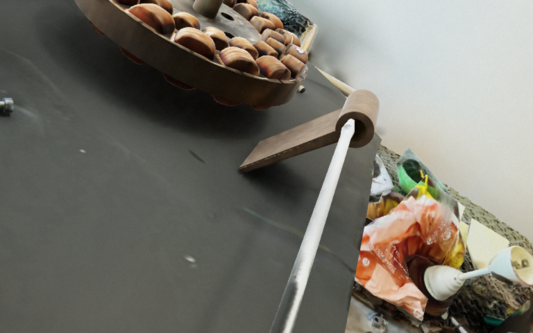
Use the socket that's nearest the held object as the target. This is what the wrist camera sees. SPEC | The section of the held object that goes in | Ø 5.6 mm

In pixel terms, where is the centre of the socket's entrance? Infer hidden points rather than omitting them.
(354, 130)
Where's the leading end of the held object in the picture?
(351, 122)
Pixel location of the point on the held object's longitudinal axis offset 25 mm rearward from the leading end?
(344, 142)
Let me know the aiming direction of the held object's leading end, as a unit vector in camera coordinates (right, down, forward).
[0.26, -0.41, 0.88]
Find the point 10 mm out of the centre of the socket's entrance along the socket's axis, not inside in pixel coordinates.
(352, 137)
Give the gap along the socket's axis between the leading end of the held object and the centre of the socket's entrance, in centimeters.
0.83
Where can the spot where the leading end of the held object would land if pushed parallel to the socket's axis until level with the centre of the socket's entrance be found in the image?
(353, 116)
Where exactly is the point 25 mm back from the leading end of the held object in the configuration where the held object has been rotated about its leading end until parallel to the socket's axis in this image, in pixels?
(344, 141)
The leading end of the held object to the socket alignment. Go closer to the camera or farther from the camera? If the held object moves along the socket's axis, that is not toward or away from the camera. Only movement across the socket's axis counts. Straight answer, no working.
Farther
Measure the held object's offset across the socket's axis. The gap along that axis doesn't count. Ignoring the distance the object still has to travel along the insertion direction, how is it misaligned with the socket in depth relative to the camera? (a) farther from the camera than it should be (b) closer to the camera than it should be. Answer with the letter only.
b
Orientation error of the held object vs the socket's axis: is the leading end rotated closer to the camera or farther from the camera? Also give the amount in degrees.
1° closer
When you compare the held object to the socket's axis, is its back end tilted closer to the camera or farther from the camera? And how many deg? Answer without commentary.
1° farther
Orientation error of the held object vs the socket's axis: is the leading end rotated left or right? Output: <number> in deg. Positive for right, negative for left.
0
